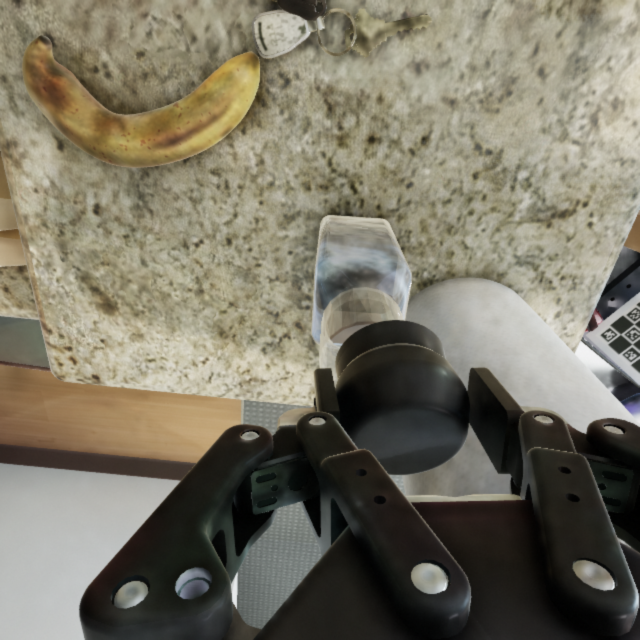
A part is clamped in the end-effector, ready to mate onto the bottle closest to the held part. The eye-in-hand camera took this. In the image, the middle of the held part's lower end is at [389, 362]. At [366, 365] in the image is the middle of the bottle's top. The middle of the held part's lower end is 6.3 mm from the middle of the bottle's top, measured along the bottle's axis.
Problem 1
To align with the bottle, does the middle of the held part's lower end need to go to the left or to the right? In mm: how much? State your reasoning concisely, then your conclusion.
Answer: Leading end at [389, 362], bottle at [366, 365]
Gap along the axis ≈ 6.3 mm
Pushed straight on, it lands at [387, 354]
Its miss has a component of 22.3 px to the right
Scale that way ≈ 2.21 px/mm
Offset = 22.3 / 2.21 = 10.1 mm
So: Left, 10.1 mm

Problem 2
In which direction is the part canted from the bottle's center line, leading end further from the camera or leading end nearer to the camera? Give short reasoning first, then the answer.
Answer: If it were straight, the part would be seen about 34° from end-on
It's seen about 45° from end-on
Its tail end leans 45 - 34 = 11° further from the camera, so its leading end points nearer to the camera
So: Nearer

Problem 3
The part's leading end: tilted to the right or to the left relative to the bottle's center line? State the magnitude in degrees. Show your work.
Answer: Leading end at [389, 362]
30 mm back along its center line: [400, 416]
If it were straight, that would be at [398, 405]
The difference has a component of 0.7 px to the right
At about 2.66 px/mm, that's 0.7 / 2.66 = 0.3 mm
Its tail end leans asin(0.3 / 30) = 1° that way, so its leading end points to the left
So: Left, 1 deg

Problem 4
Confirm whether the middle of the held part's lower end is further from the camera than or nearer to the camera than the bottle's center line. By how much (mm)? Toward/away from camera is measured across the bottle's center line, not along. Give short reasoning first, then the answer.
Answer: Leading end at [389, 362], bottle at [366, 365]
Gap along the axis ≈ 6.3 mm
Pushed straight on, it lands at [387, 354]
Its miss has a component of 7.6 px nearer to the camera
Scale that way ≈ 1.85 px/mm
Offset = 7.6 / 1.85 = 4.1 mm
So: Nearer, 4.1 mm

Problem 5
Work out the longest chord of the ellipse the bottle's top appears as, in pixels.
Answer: 94 px

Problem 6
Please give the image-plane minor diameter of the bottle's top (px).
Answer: 77 px

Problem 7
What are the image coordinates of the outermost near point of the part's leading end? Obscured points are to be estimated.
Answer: [383, 320]

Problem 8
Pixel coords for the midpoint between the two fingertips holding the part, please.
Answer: [397, 386]

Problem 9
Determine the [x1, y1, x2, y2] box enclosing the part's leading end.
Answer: [335, 319, 444, 398]

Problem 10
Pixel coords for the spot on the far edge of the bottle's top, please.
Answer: [373, 402]

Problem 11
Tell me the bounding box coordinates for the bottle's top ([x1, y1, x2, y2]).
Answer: [320, 324, 413, 402]

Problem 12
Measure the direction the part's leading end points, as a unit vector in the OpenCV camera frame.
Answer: [-0.02, -0.62, 0.79]
